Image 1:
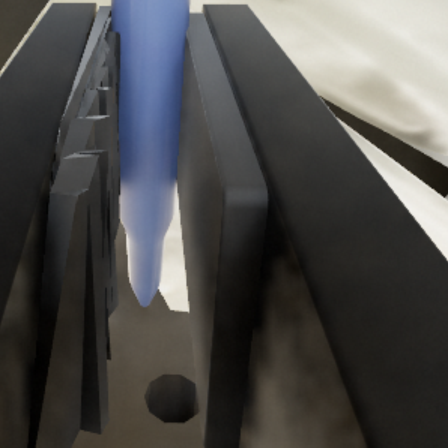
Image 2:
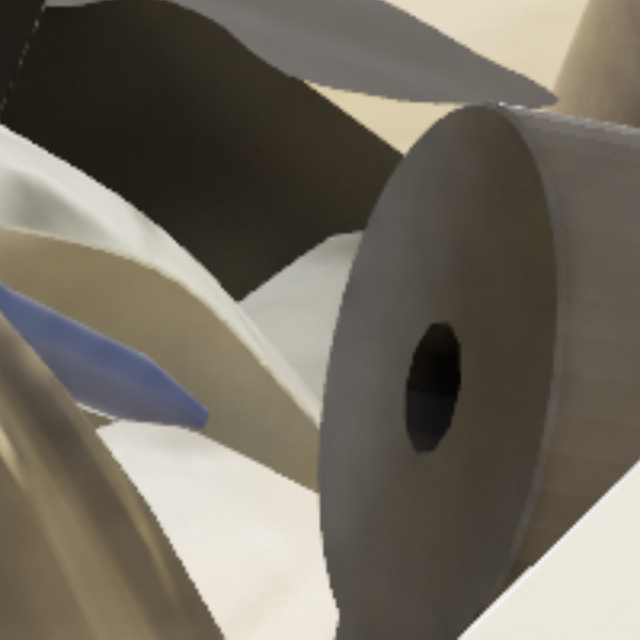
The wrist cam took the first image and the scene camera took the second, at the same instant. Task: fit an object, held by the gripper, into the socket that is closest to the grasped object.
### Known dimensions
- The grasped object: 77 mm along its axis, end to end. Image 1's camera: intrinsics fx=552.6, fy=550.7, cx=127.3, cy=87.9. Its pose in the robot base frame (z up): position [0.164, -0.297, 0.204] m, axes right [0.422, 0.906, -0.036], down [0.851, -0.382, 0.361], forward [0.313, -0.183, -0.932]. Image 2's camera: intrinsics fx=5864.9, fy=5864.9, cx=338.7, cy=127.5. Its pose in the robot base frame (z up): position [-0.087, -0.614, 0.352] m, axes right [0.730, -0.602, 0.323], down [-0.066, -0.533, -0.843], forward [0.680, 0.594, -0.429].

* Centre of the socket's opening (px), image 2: [432, 387]
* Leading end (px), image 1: [144, 302]

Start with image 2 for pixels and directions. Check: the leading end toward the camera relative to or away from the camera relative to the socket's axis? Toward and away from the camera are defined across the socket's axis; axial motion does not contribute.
Toward

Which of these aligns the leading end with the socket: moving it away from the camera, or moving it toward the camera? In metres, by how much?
Away, 0.0035 m

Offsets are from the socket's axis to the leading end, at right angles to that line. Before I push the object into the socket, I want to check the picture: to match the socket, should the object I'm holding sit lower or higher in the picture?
higher

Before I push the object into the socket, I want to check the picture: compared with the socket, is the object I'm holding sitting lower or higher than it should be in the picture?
lower
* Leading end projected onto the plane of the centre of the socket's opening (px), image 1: [144, 383]
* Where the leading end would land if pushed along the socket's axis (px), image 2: [438, 455]
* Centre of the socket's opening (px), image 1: [173, 397]
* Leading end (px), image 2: [202, 419]

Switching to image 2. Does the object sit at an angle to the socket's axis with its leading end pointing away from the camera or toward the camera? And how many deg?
Away, 7 degrees

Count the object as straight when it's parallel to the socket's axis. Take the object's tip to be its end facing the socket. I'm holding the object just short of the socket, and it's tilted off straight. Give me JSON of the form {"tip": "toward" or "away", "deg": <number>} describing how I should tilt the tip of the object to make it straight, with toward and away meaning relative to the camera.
{"tip": "toward", "deg": 7}
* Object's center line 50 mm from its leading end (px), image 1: [148, 98]
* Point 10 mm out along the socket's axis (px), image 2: [324, 370]
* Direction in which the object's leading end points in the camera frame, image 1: [0.01, 0.81, 0.59]
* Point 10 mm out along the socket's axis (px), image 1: [174, 360]
